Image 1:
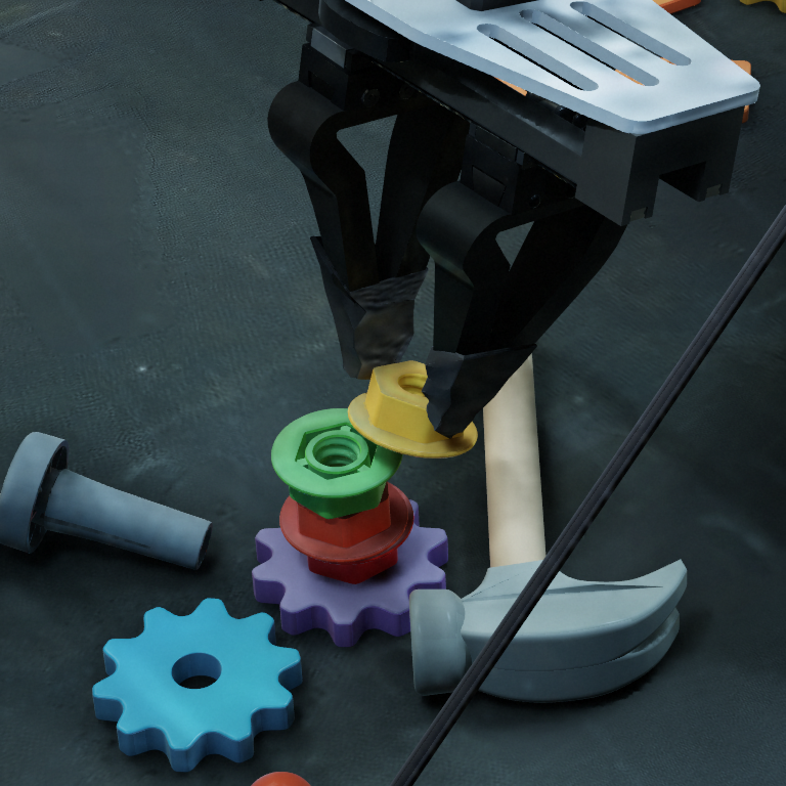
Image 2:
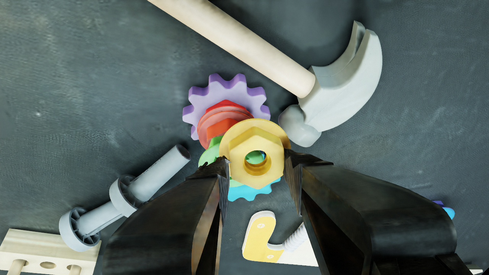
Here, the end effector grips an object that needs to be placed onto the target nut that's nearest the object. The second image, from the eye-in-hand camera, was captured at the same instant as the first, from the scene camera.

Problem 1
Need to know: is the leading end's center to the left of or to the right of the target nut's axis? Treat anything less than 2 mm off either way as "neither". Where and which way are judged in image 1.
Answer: right

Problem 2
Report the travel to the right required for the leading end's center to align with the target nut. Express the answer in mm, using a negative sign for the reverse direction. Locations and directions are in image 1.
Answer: -19.9

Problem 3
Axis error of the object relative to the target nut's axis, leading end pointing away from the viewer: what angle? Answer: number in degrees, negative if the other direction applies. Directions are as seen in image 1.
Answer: -13

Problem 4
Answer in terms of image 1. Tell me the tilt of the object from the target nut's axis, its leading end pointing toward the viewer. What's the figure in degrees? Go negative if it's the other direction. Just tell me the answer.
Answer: 13

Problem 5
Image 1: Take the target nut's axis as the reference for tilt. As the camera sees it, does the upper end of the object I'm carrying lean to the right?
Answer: Yes
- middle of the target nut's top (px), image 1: [336, 449]
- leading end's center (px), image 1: [411, 426]
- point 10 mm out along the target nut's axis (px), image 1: [334, 420]
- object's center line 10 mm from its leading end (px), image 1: [419, 393]
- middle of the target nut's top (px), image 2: [231, 166]
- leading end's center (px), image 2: [254, 151]
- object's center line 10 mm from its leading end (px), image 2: [256, 160]
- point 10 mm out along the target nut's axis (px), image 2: [232, 181]
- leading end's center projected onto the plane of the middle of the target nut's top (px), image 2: [253, 142]
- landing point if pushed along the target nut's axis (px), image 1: [412, 445]
